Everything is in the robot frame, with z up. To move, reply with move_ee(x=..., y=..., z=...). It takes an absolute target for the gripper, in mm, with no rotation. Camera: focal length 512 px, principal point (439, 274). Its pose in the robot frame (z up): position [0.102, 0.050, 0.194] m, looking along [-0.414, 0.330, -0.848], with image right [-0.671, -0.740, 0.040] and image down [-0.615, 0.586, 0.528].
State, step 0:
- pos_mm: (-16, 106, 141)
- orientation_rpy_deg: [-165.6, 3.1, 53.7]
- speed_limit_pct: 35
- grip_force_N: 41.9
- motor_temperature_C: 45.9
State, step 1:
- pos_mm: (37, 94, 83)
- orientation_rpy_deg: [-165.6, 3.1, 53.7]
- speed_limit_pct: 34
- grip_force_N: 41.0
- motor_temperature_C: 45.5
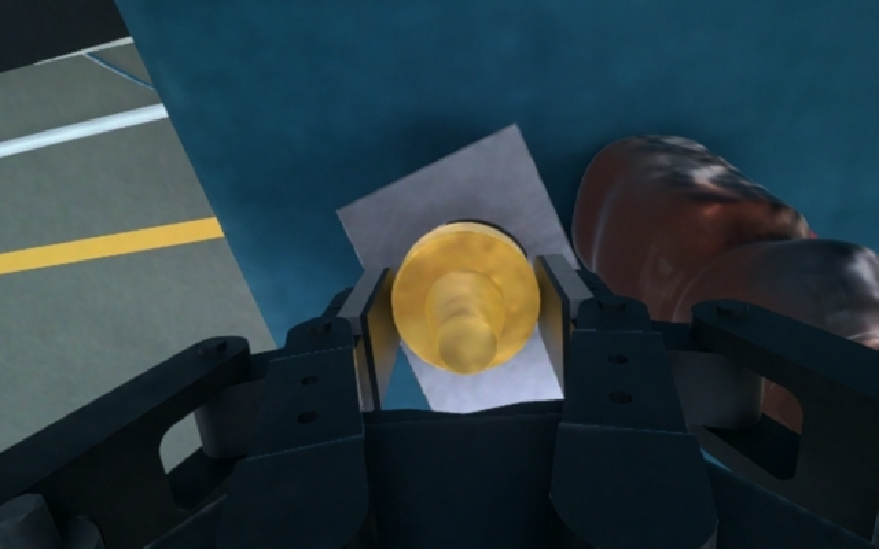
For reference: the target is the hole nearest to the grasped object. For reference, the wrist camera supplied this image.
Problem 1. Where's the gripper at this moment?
(37, 94, 83)

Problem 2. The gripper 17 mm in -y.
move_ee(x=37, y=77, z=83)

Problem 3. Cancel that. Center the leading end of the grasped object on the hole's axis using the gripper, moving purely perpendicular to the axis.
move_ee(x=37, y=94, z=83)

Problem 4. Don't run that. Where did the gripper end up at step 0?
(-16, 106, 141)
